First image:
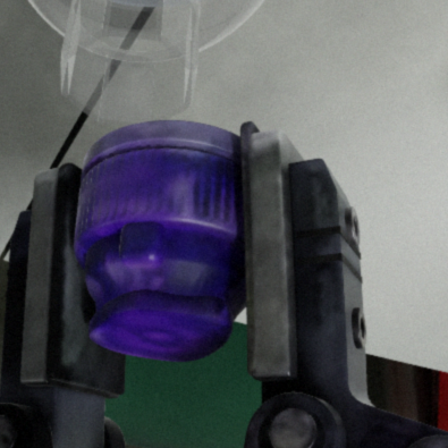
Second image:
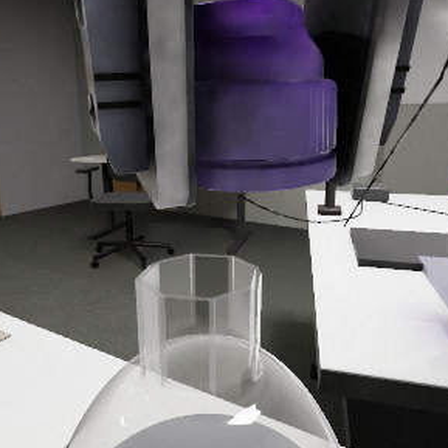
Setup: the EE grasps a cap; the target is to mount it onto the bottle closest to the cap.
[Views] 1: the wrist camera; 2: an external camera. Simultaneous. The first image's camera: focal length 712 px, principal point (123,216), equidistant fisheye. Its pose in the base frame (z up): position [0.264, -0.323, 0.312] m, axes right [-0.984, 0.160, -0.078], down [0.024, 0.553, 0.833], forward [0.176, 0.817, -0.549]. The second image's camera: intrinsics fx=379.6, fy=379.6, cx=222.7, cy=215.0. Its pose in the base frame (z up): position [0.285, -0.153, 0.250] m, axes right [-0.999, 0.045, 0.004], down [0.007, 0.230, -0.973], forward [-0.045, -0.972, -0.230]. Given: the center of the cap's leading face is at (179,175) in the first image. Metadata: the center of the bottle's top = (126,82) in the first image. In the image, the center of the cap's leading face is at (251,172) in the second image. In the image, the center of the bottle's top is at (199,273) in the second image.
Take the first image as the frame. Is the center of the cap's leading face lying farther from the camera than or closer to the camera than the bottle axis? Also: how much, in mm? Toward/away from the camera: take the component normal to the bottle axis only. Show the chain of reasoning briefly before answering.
The first image: leading end at (179,175), bottle at (126,82)
The second image: leading end at (251,172), bottle at (199,273)
Let g be the gap along the axis, d the offset away from the first image's camera, and s the offset to the right in the first image
s ≈ 10.4 mm
In the first image it looks 14.5 mm out along the axis: 0.72 g + 0.69 d - 0.04 s = 14.5
In the second image it looks 19.6 mm out along the axis: 0.93 g - 0.37 d - 0.07 s = 19.6
Solving: g = 21.5 mm, d = -0.8 mm
Answer: 0.8 mm closer

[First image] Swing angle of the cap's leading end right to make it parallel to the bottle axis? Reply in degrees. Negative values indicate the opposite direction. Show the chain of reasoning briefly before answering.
Leading end at (179,175)
20 mm back along its center line: (169,286)
If it were straight, that would be at (174,281)
The difference has a component of 3.9 px left
At about 6.54 px/mm, that's 3.9 / 6.54 = 0.6 mm
Its back end leans asin(0.6 / 20) = 2° that way, so its leading end points right
Answer: -2

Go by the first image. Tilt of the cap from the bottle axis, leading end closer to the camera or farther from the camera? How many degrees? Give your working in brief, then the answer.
If it were straight, the cap would be seen about 53° from end-on
It's seen about 59° from end-on
Its back end leans 59 - 53 = 6° farther from the camera, so its leading end points closer to the camera
Answer: 6° closer

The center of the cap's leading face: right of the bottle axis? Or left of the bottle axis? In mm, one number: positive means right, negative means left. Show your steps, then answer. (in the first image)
Leading end at (179,175), bottle at (126,82)
Gap along the axis ≈ 21.6 mm
Pushed straight on, it lands at (182,83)
Its miss has a component of 56.2 px right
Scale that way ≈ 5.38 px/mm
Offset = 56.2 / 5.38 = 10.4 mm
Answer: 10.4
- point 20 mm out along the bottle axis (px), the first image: (117,167)
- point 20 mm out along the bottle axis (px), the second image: (198,179)
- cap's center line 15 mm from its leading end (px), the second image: (250,92)
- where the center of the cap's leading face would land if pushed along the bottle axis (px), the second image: (249,274)

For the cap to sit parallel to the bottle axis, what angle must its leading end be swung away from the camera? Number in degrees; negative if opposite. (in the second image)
-5

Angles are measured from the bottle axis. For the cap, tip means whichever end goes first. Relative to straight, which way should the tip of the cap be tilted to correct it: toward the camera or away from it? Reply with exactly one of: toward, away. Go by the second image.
toward
